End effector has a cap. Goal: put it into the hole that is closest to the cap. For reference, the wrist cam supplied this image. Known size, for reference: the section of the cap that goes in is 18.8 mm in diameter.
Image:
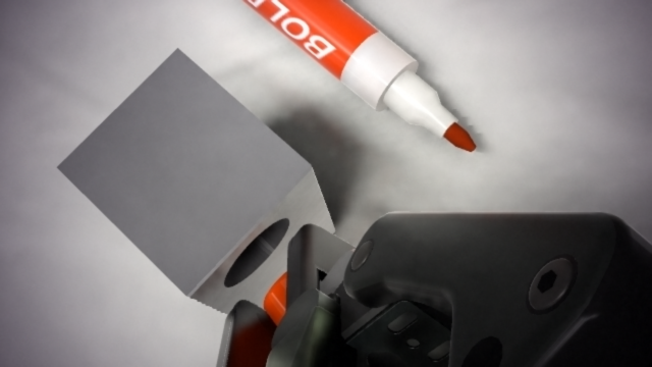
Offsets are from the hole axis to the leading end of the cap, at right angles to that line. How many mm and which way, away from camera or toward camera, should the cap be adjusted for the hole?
3.0 mm toward the camera.

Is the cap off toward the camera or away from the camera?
away from the camera

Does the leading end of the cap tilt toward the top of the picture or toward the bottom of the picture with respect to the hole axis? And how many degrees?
up, 5°

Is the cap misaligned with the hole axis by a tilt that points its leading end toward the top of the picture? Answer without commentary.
yes

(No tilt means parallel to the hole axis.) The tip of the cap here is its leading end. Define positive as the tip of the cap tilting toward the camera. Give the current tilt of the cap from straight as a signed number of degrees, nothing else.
-8

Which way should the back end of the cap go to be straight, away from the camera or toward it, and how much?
Away from the camera, 8 degrees.
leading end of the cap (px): (291, 283)
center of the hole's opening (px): (257, 253)
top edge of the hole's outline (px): (288, 219)
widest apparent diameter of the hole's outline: 92 px
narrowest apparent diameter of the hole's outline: 23 px
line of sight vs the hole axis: 76°
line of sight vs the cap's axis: 71°
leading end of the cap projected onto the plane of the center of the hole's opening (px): (260, 254)
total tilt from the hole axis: 10°
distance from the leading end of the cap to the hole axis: 3.0 mm
